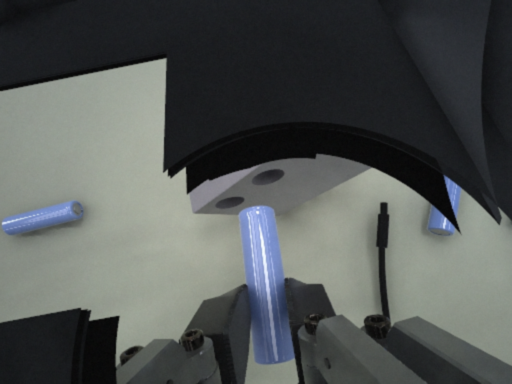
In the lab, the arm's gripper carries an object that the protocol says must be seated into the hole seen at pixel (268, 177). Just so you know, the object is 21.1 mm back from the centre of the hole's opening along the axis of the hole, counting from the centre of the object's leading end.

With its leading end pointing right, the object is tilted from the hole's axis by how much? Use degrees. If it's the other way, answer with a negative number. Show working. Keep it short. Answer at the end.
Leading end at (256, 211)
50 mm back along its center line: (270, 320)
If it were straight, that would be at (284, 317)
The difference has a component of 13.7 px left
At about 2.3 px/mm, that's 13.7 / 2.3 = 6.0 mm
Its rear end leans asin(6.0 / 50) = 7° that way, so its leading end points right
=> +7
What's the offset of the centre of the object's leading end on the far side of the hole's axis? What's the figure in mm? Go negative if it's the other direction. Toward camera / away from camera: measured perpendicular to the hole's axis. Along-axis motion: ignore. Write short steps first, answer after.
Leading end at (256, 211), hole at (268, 177)
Gap along the axis ≈ 21.1 mm
Pushed straight in, it lands at (246, 174)
Its miss has a component of 9.1 px closer to the camera
Scale that way ≈ 0.74 px/mm
Offset = 9.1 / 0.74 = 12.3 mm
=> -12.3
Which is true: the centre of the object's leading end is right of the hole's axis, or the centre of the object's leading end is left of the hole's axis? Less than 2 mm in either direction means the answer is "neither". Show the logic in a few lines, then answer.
Leading end at (256, 211), hole at (268, 177)
Gap along the axis ≈ 21.1 mm
Pushed straight in, it lands at (246, 174)
Its miss has a component of 20.1 px left
Scale that way ≈ 1.82 px/mm
Offset = 20.1 / 1.82 = 11.0 mm
=> left
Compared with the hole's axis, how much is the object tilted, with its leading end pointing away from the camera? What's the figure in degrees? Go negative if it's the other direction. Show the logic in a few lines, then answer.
If it were straight, the object would be seen about 73° from end-on
It's seen about 71° from end-on
Its rear end leans 73 - 71 = 2° closer to the camera, so its leading end points farther from the camera
=> +2
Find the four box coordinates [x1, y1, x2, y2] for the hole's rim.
[251, 169, 284, 185]
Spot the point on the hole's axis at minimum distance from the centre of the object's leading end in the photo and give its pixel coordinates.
(278, 212)
